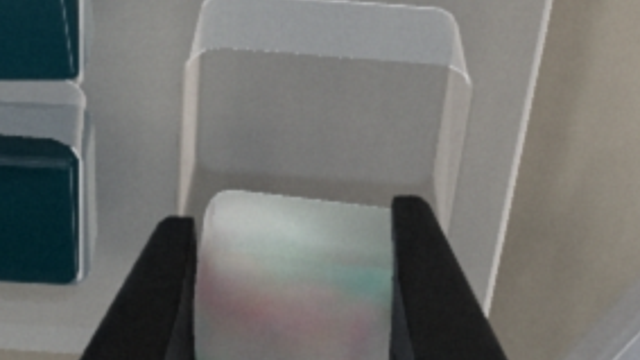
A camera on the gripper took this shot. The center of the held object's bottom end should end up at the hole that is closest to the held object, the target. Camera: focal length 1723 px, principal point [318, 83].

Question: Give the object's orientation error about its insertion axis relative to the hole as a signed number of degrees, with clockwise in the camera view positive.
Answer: 4°

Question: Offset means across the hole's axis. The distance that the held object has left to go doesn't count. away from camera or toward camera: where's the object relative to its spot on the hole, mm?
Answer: away from camera, 3.7 mm

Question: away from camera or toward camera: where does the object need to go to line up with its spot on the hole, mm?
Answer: toward camera, 3.7 mm

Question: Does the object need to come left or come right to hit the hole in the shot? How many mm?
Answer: Right, 1.6 mm

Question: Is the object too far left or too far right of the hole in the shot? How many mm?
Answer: Left, 1.6 mm
